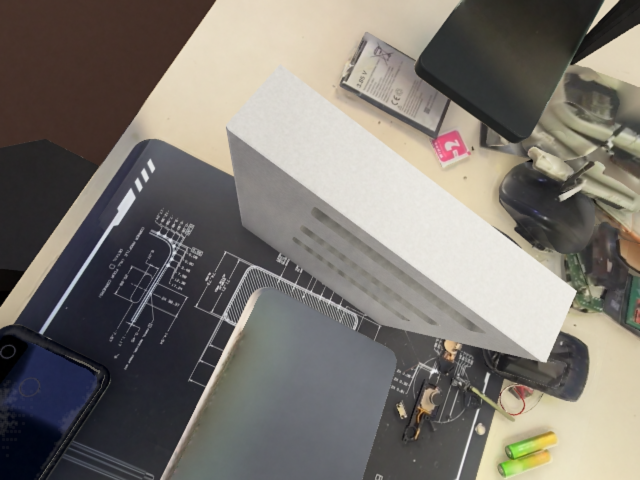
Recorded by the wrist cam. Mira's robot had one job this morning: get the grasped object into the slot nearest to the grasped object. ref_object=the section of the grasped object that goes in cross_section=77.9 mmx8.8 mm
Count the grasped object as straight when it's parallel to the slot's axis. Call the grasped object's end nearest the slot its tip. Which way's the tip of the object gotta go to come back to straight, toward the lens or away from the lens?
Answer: Toward
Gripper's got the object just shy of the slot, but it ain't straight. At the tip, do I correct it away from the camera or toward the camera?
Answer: Toward
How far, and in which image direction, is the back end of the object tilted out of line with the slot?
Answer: 11.2° to the right
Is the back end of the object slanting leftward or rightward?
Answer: It slants rightward.
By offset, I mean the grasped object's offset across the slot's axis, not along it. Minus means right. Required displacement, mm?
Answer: -2.8 mm
